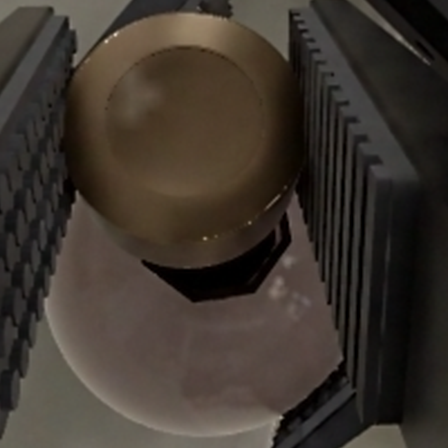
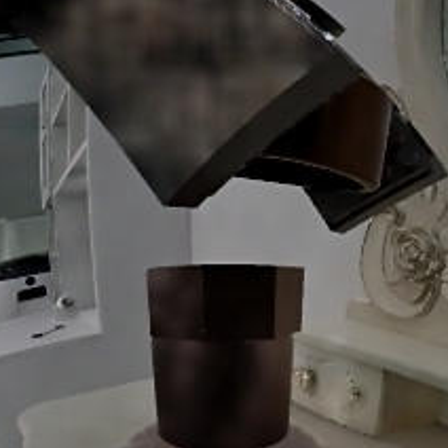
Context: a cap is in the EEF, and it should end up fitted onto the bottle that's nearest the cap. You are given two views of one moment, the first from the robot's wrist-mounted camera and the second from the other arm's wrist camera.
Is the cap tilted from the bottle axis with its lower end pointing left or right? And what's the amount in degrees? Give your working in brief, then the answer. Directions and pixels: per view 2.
Lower end at [273, 172]
10 mm back along its center line: [281, 111]
If it were straight, that would be at [272, 112]
The difference has a component of 8.6 px right
At about 7.29 px/mm, that's 8.6 / 7.29 = 1.2 mm
Its tail end leans asin(1.2 / 10) = 7° that way, so its lower end points left
So: Left, 7°

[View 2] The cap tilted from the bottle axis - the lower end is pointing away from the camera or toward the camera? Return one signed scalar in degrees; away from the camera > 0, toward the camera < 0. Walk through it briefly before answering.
Lower end at [273, 172]
10 mm back along its center line: [281, 111]
If it were straight, that would be at [272, 112]
The difference has a component of 1.9 px toward the camera
At about 2.26 px/mm, that's 1.9 / 2.26 = 0.8 mm
Its tail end leans asin(0.8 / 10) = 5° that way, so its lower end points away from the camera
So: 5
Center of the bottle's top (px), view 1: [213, 221]
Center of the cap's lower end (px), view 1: [187, 160]
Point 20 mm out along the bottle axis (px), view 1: [215, 203]
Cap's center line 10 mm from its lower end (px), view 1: [185, 133]
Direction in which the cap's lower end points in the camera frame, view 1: [0.00, 0.36, 0.93]
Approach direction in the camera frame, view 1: [-0.01, 0.22, 0.98]
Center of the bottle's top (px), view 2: [221, 264]
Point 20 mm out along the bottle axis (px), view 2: [220, 139]
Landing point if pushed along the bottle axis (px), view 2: [272, 264]
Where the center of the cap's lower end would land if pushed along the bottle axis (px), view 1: [189, 177]

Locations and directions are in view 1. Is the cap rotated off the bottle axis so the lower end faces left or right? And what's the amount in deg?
0°
